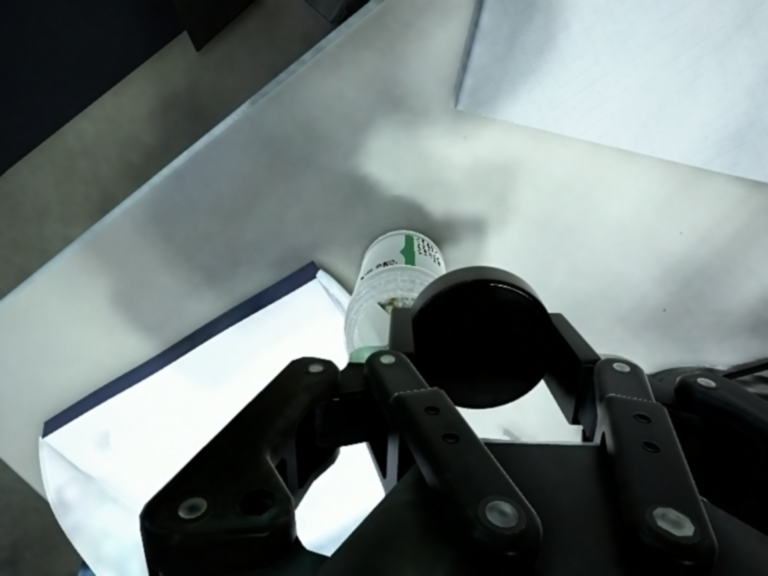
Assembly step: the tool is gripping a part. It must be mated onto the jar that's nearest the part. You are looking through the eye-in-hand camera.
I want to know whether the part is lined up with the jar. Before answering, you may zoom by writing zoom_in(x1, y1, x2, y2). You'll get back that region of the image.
zoom_in(318, 70, 768, 520)
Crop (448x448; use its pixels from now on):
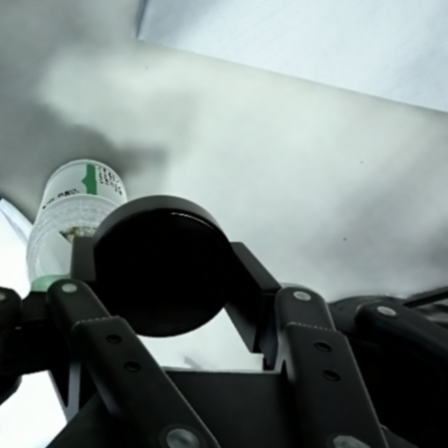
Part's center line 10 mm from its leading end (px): (160, 273)
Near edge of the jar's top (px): (73, 219)

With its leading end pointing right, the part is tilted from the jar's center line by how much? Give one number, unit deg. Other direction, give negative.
+1.3
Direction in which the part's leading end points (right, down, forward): [0.06, -0.38, 0.92]

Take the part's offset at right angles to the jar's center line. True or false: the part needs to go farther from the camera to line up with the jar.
True
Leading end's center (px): (156, 259)
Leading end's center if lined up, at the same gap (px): (83, 279)
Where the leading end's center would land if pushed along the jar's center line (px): (154, 252)

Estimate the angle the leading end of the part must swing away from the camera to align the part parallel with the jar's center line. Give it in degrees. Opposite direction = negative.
+4.0

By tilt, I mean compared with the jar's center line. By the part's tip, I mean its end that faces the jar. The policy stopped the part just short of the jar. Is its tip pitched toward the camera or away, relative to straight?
Its tip is pitched toward the camera.
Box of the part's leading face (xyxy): [87, 194, 227, 317]
